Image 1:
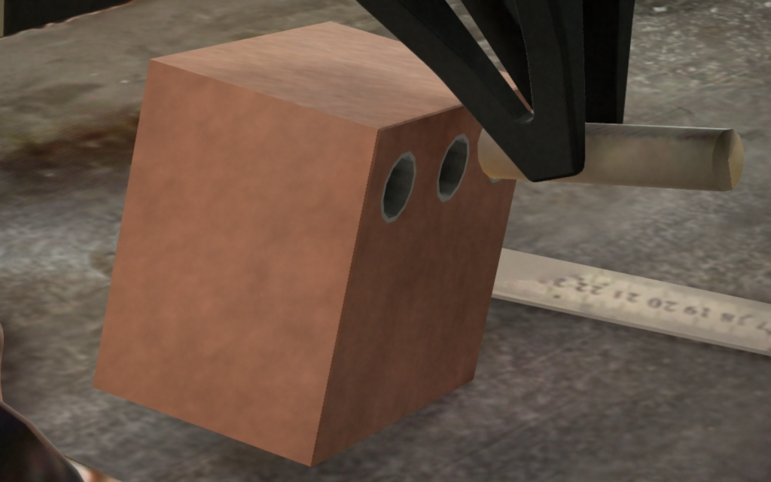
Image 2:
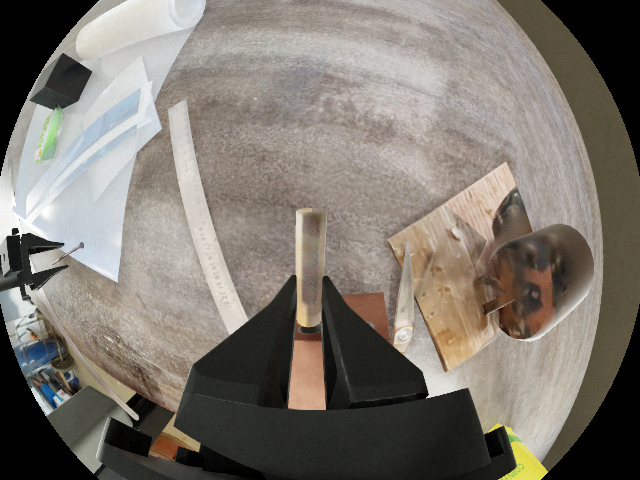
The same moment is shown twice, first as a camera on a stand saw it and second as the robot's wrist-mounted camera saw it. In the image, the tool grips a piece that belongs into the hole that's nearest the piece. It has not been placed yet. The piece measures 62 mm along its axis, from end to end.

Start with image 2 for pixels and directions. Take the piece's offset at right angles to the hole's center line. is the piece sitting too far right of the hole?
no
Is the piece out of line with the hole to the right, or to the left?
left
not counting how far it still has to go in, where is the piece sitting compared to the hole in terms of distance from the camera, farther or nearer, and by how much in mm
nearer, 8 mm
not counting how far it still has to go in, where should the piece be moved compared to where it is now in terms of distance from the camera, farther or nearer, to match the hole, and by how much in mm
farther, 8 mm
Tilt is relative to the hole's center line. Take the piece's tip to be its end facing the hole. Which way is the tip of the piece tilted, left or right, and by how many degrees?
Left, 7 degrees
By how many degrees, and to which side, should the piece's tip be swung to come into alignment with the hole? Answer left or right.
7 degrees, right
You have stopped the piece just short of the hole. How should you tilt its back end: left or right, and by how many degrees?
Left, 7°
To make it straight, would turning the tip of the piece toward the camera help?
Yes
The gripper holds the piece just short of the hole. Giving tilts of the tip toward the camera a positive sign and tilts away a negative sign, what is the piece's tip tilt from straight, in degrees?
-18°
